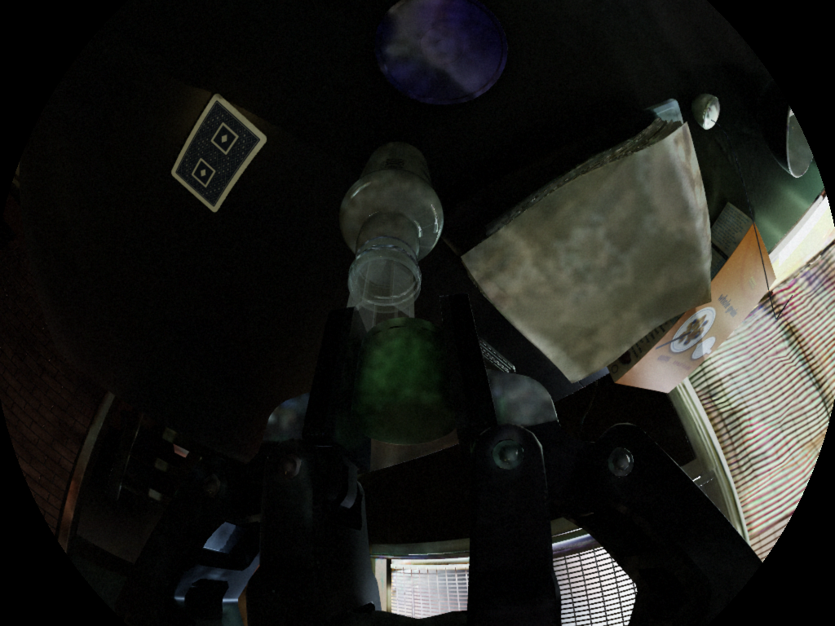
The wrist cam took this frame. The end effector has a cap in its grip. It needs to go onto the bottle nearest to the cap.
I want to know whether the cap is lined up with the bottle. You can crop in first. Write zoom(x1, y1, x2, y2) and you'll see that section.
zoom(280, 230, 510, 460)
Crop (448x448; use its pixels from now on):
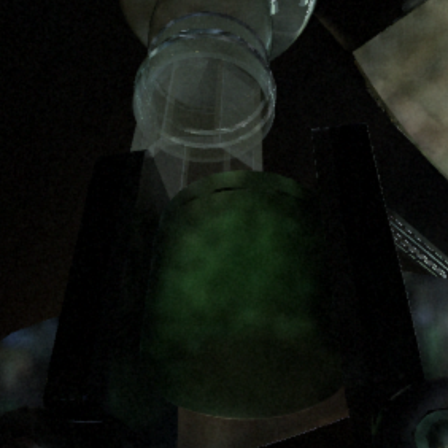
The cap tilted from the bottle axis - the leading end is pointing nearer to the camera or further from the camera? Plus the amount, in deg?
further, 4°
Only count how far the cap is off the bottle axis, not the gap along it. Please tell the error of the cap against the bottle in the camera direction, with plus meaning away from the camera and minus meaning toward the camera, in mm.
+3.2 mm
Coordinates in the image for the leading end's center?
x=246, y=236
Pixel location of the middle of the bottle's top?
x=196, y=187
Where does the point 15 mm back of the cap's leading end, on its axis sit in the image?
x=245, y=324
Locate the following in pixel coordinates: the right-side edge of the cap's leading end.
x=333, y=240
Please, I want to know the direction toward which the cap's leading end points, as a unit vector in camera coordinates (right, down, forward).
[-0.02, -0.63, 0.77]
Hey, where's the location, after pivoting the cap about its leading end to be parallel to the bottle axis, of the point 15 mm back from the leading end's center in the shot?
x=246, y=328
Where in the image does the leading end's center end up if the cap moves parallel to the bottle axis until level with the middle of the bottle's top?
x=246, y=204
